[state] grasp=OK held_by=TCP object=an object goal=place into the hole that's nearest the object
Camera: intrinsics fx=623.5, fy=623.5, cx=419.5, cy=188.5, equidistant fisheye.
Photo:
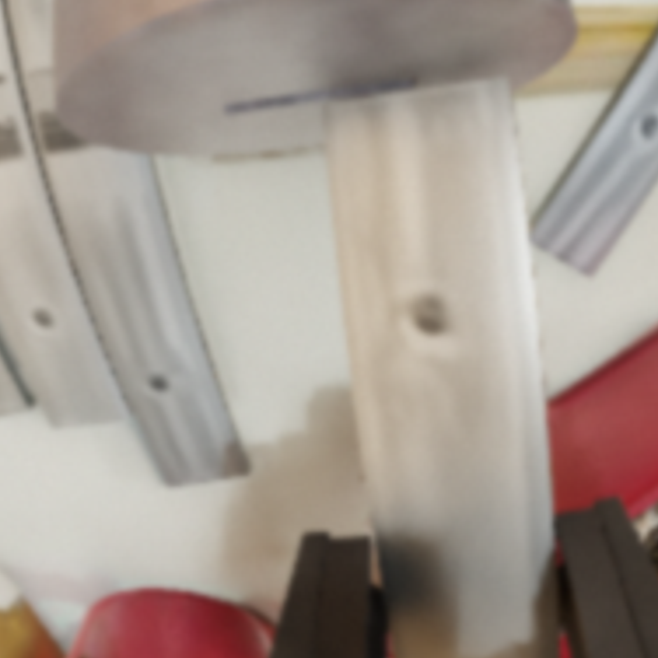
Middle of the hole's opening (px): (320, 95)
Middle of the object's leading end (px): (414, 93)
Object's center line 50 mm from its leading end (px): (447, 383)
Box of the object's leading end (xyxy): [319, 76, 510, 110]
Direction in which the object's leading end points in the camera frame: [-0.11, -0.99, 0.07]
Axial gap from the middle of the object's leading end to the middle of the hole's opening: 0.29 cm
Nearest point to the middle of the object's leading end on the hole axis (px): (323, 111)
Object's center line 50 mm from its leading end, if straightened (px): (467, 381)
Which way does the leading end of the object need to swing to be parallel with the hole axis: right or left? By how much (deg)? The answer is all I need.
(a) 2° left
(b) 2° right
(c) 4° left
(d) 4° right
c
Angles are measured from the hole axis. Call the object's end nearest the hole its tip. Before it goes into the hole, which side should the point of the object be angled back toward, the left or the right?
It should be angled back toward the left.
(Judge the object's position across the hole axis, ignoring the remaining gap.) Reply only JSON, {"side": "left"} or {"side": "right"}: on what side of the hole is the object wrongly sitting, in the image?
{"side": "right"}
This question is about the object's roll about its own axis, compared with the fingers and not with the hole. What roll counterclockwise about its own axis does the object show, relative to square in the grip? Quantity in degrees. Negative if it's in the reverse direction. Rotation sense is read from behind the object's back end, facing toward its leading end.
+10
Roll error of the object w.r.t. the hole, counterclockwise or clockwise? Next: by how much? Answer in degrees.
Counterclockwise, 22°
